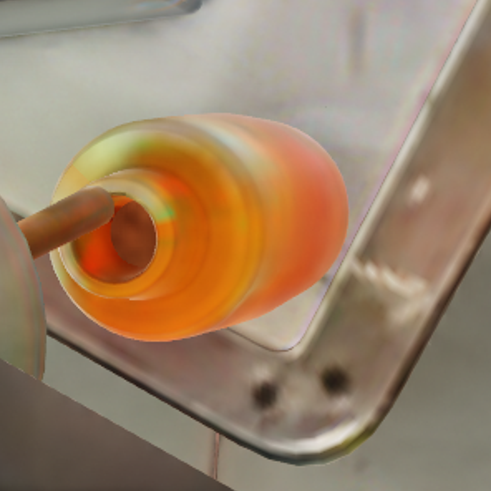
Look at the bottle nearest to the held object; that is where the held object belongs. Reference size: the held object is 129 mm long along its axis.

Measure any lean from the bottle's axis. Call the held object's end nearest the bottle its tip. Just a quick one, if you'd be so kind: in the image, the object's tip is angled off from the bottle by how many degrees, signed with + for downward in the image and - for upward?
-5°
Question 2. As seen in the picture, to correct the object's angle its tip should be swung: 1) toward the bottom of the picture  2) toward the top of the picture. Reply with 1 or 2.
1
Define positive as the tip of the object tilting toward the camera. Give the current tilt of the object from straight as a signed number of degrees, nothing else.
-5
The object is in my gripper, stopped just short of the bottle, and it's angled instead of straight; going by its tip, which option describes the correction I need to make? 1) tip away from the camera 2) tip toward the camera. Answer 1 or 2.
2
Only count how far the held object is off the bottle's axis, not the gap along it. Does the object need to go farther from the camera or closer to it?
Closer to the camera, by 1 mm.
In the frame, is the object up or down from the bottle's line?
It's up from the line in the frame.
